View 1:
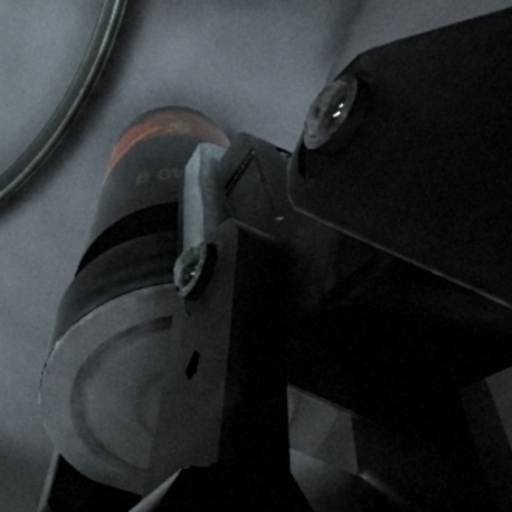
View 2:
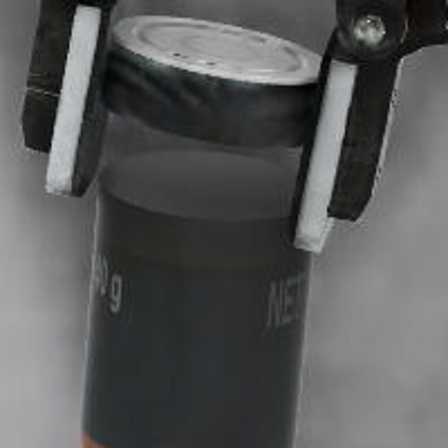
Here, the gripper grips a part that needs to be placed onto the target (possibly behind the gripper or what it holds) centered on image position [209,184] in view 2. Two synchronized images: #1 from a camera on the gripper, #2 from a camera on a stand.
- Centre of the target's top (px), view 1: [182, 306]
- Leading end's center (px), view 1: [182, 342]
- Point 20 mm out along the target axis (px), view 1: [188, 379]
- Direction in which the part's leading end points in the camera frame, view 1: [0.00, -0.46, 0.89]
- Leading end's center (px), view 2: [207, 115]
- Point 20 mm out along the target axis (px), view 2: [218, 79]
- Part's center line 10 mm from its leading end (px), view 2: [217, 62]
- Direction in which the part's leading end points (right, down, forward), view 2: [-0.19, 0.96, 0.19]
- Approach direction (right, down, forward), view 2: [-0.09, 0.96, 0.26]
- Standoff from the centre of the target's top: 13.3 mm
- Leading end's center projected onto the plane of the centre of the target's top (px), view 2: [201, 185]
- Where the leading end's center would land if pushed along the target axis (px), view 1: [179, 297]
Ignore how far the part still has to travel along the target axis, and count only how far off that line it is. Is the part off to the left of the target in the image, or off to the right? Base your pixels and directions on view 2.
It's off to the left.
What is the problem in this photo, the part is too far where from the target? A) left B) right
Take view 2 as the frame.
A
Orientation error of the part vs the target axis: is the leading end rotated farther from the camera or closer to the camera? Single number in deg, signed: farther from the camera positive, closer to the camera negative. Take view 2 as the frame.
-4
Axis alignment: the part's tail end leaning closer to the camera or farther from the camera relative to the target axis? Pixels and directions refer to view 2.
Farther
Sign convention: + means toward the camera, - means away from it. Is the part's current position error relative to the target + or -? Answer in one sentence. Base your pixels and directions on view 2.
The error is +.
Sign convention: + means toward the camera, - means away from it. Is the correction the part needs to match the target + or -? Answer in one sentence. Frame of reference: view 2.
The correction is -.
